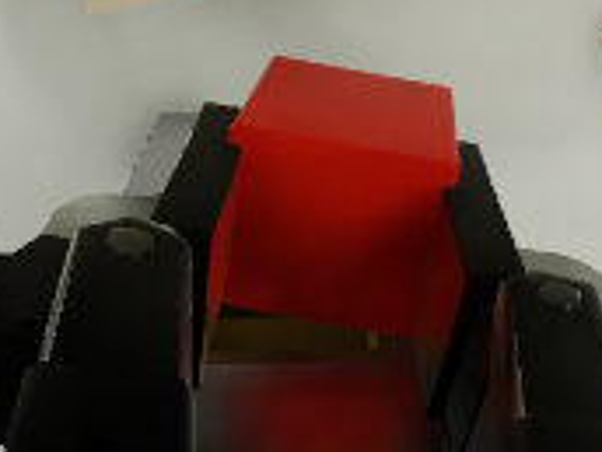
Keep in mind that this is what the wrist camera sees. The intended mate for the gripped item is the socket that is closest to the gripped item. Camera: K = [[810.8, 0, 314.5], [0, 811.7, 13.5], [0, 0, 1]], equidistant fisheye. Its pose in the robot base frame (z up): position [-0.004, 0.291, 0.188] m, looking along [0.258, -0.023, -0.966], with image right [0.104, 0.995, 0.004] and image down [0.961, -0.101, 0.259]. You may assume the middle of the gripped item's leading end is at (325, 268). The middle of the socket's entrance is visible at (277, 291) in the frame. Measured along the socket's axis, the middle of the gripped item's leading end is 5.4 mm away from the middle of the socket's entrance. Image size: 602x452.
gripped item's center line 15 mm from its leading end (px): (340, 184)
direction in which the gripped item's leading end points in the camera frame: [-0.15, 0.95, 0.26]
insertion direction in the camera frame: [0.03, 0.97, 0.26]
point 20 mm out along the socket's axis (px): (271, 181)
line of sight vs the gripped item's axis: 57°
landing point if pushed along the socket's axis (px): (325, 296)
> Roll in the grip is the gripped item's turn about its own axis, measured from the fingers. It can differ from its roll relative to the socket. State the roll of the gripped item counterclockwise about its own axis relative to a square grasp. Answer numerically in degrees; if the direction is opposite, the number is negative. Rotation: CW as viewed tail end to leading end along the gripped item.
-6
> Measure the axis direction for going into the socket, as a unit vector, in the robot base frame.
[1.00, -0.08, 0.00]
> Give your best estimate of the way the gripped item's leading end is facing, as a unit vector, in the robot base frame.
[0.97, -0.25, 0.00]
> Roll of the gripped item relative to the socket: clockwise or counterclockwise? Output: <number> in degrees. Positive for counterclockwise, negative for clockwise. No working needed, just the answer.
-7
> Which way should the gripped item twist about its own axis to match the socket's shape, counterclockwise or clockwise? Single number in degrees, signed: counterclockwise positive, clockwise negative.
7
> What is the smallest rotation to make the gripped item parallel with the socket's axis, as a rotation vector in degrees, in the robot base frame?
[0, 0, 10]
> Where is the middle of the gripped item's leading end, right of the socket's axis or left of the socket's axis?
right
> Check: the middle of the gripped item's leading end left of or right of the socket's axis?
right
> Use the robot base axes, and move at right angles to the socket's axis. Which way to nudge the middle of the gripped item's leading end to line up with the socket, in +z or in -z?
-z
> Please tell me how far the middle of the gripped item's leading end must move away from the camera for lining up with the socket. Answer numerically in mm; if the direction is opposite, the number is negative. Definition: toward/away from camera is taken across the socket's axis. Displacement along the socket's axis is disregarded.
2.0
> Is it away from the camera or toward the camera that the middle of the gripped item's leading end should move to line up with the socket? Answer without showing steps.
away
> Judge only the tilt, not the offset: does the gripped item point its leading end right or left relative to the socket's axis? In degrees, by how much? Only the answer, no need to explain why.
left, 10°
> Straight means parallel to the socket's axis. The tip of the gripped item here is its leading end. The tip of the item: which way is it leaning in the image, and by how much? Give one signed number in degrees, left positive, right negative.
10°
